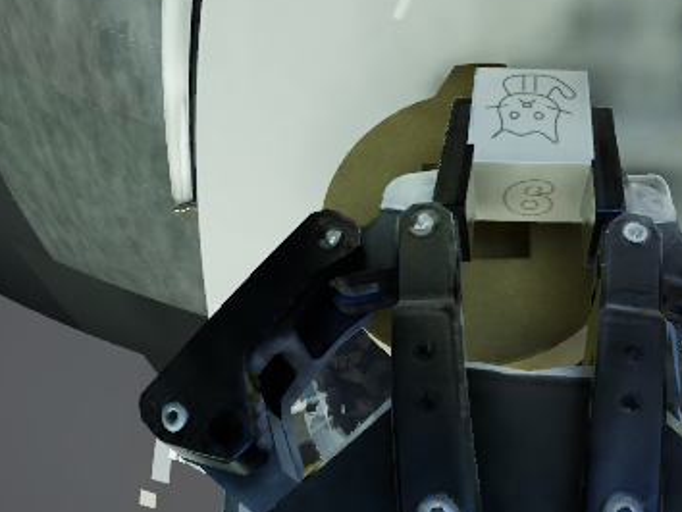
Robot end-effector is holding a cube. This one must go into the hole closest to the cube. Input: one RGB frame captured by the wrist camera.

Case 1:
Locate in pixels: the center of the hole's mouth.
[472, 208]

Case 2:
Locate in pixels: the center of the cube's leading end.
[527, 176]

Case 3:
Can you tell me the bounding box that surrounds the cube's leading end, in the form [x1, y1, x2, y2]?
[472, 132, 582, 223]

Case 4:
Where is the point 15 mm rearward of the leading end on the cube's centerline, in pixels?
[529, 146]

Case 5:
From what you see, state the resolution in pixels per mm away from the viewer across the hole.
2.9

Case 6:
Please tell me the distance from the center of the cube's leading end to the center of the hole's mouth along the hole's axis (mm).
11

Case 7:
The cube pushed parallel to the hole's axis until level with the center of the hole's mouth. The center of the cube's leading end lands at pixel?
[529, 195]

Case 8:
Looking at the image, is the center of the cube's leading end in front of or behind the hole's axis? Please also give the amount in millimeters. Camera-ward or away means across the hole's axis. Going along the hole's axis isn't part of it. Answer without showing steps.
2 mm behind

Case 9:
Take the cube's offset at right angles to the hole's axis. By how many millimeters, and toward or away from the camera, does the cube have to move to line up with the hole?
2 mm toward the camera.

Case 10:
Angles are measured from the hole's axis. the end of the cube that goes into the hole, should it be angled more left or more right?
right

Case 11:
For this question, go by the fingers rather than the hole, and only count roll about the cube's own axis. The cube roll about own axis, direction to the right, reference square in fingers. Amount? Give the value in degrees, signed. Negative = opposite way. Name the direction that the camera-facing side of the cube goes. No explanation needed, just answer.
1

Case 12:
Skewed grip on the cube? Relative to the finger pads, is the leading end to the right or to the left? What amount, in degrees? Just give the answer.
1° right

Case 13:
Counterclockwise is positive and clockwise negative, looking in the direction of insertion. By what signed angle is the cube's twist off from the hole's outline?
-2°

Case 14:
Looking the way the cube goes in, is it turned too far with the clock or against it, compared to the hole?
With it
